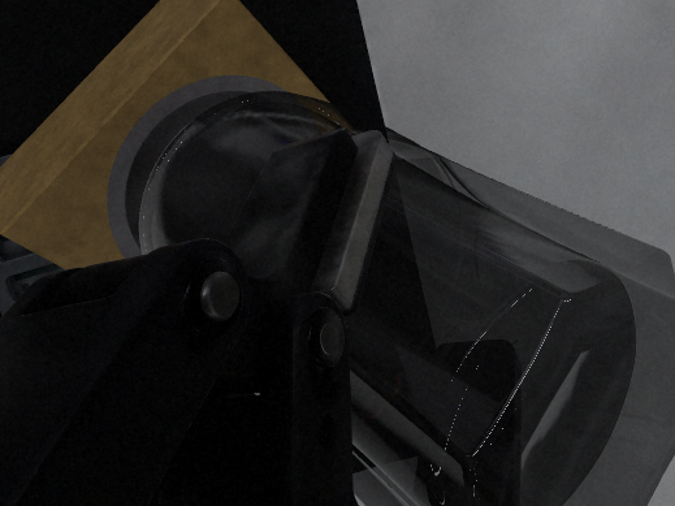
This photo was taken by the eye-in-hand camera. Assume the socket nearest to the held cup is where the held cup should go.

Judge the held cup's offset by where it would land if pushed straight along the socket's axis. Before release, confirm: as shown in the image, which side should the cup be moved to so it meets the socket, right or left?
Right
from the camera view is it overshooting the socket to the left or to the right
to the left
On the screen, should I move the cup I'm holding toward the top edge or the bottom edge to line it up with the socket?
bottom
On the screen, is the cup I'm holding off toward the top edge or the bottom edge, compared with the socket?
top
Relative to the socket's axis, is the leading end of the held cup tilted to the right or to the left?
right
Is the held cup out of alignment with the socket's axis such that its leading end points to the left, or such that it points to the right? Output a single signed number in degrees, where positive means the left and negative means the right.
-1.8
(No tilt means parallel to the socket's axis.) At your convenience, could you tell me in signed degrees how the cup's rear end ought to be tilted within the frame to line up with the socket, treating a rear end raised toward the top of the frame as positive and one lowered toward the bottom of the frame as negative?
-3.4°
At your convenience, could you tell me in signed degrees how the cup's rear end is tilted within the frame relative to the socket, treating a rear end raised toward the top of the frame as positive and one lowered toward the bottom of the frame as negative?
+3.4°
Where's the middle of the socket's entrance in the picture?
[230, 189]
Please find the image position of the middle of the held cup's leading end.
[265, 212]
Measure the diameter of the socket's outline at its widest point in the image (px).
204 px
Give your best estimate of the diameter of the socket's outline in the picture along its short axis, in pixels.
176 px
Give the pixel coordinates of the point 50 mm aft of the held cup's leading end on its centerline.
[349, 269]
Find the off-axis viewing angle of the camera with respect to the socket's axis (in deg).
29.8 degrees
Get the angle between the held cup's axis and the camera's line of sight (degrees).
30.3 degrees
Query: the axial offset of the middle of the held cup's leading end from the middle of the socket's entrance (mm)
49.1 mm
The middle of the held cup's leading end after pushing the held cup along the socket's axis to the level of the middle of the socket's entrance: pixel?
[208, 169]
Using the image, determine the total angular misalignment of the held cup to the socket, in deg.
3.9 degrees
